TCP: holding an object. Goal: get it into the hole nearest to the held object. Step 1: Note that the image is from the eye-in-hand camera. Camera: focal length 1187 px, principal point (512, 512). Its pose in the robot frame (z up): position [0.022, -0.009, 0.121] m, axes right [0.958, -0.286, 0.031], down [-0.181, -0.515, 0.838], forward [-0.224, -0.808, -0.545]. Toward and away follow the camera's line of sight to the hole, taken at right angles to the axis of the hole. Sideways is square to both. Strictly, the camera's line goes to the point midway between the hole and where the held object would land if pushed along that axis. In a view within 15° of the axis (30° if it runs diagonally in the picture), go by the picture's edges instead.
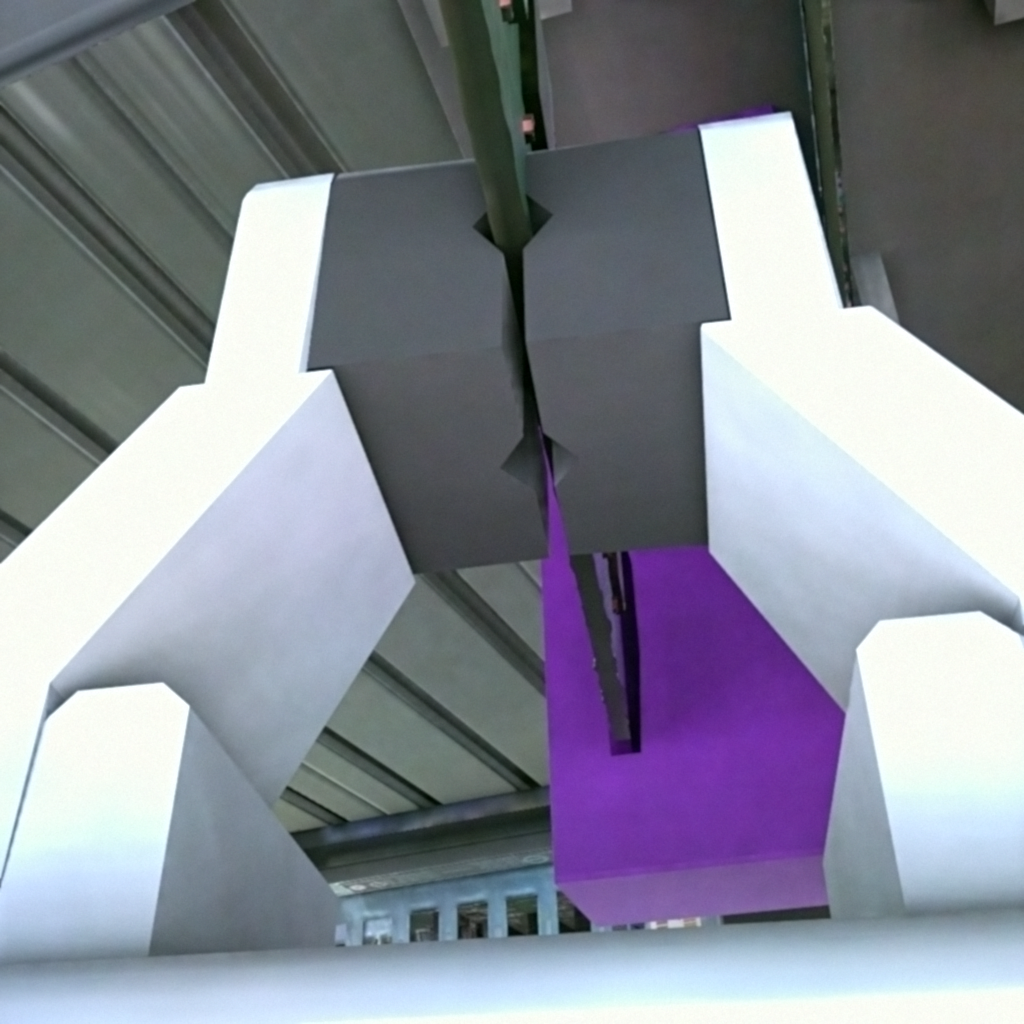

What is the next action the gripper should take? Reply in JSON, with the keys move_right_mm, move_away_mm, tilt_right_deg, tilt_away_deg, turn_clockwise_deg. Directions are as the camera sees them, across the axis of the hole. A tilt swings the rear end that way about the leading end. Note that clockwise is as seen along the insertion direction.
{"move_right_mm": 0.0, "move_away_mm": 0.4, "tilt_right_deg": -6, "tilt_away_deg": 6, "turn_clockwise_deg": 0}
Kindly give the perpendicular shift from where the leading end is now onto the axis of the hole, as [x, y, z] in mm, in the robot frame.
[-0.2, 0.0, -0.4]
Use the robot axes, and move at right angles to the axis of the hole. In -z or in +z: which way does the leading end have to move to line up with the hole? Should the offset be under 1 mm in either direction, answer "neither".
neither
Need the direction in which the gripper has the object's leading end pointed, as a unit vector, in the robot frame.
[-0.14, -0.99, -0.06]
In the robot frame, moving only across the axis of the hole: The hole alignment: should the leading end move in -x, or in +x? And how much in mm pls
0 mm
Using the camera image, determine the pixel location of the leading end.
(611, 608)
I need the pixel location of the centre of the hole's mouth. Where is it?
(617, 621)
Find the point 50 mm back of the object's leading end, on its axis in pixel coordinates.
(560, 333)
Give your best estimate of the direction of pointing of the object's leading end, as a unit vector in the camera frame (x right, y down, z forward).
[0.15, 0.49, 0.86]
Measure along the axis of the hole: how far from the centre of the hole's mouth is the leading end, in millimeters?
4 mm
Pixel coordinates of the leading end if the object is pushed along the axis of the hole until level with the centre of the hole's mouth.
(619, 623)
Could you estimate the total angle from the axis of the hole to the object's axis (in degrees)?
8°
